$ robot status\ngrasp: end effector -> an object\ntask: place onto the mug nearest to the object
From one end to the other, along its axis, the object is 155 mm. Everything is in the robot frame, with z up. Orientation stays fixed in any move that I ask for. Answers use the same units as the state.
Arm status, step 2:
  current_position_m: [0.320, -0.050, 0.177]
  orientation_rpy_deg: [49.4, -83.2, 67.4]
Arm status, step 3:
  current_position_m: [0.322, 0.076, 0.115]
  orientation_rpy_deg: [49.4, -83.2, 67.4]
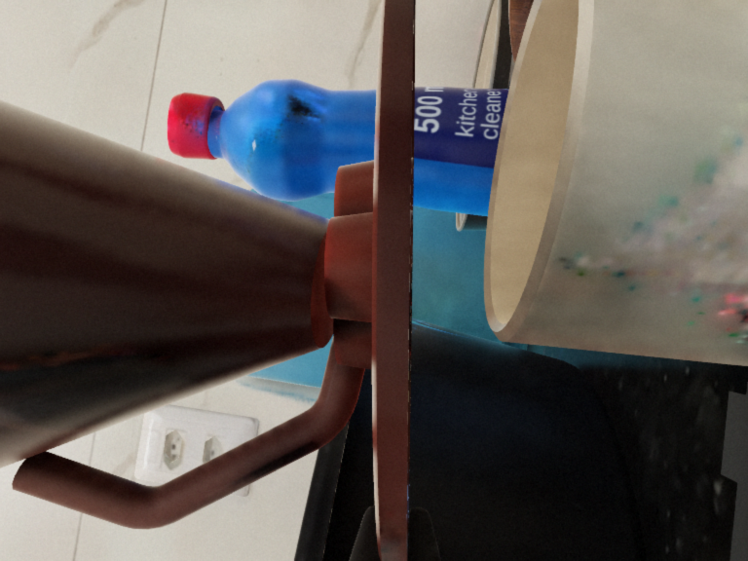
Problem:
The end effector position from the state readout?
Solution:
[0.322, 0.076, 0.115]
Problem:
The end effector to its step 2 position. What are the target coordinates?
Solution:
[0.320, -0.050, 0.177]
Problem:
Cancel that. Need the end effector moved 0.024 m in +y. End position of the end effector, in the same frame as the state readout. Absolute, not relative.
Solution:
[0.322, 0.100, 0.115]
